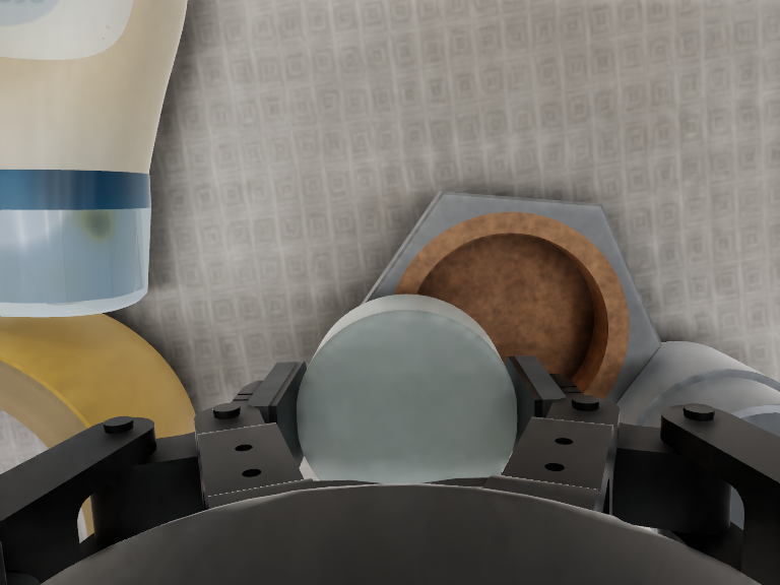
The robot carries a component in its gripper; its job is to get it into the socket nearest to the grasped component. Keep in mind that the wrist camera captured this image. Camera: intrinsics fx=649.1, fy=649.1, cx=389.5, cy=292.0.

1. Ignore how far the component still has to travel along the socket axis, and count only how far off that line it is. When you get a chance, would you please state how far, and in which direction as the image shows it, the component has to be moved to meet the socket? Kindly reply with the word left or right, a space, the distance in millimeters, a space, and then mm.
right 29.8 mm
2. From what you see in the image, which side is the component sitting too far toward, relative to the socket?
The left
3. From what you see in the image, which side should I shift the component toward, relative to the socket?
The right
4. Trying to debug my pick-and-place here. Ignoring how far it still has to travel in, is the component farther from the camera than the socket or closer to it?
Farther
